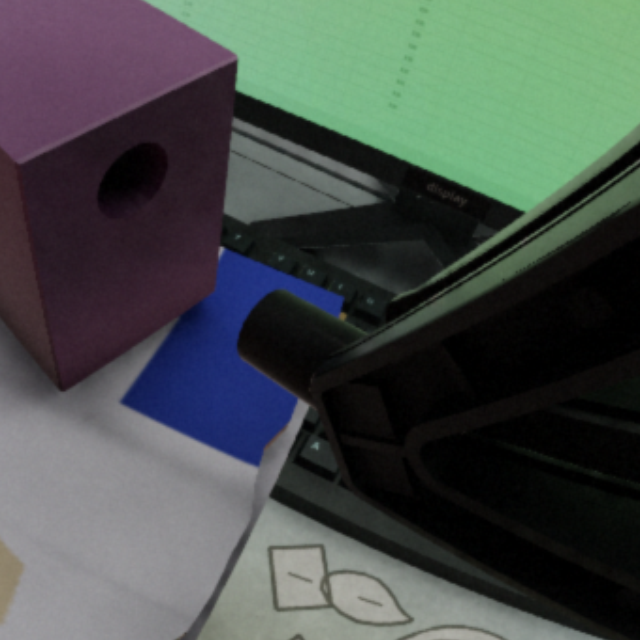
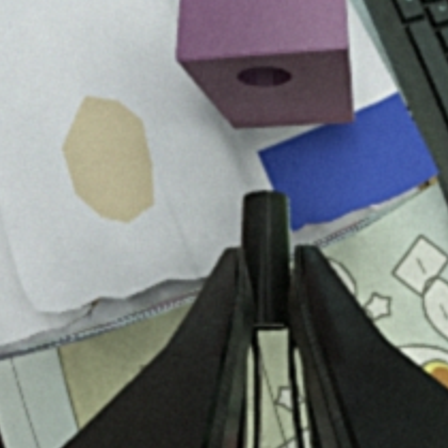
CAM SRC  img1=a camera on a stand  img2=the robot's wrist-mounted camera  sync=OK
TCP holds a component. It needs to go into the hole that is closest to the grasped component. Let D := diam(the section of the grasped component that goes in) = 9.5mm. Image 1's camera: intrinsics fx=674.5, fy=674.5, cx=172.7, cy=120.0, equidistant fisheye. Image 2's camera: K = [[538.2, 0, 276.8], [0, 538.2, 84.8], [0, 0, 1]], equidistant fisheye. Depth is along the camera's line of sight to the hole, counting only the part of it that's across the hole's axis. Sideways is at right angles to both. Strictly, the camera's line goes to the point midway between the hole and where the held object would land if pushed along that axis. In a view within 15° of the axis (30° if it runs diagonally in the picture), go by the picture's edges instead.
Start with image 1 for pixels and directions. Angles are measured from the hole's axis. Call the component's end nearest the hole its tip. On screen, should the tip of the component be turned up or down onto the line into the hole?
up
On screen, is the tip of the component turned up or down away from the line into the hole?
down
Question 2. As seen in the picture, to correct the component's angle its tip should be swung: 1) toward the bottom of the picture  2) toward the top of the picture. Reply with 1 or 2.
2
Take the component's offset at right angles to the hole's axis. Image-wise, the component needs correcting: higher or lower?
Higher
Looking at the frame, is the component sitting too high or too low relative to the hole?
Too low
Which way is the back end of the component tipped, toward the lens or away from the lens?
Toward the lens
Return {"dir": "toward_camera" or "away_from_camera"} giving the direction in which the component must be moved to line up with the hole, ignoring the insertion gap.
{"dir": "toward_camera"}
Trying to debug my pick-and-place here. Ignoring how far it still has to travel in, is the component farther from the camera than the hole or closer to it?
Farther
